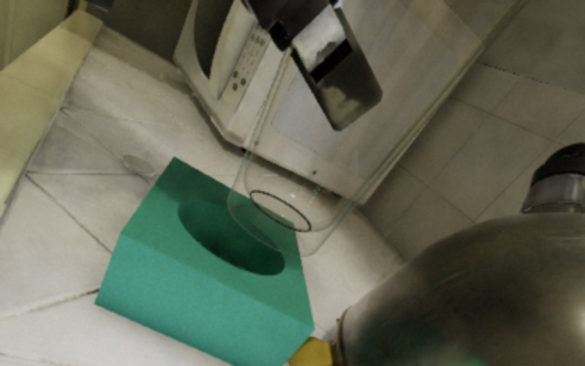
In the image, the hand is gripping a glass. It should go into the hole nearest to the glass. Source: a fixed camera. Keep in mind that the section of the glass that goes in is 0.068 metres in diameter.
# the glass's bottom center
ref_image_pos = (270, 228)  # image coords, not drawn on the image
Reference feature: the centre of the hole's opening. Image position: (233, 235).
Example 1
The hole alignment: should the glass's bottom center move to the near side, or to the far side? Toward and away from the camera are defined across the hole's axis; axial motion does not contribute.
near side

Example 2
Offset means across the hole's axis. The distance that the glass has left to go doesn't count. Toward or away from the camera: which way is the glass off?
Away from the camera

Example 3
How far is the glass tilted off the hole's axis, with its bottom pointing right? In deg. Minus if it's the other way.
1.7

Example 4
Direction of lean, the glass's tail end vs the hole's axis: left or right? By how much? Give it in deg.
left, 1.7°
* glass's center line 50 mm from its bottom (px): (317, 150)
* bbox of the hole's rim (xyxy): [177, 199, 284, 275]
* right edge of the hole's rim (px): (284, 267)
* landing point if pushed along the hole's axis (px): (263, 238)
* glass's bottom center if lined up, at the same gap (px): (240, 224)
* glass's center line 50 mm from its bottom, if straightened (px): (319, 151)
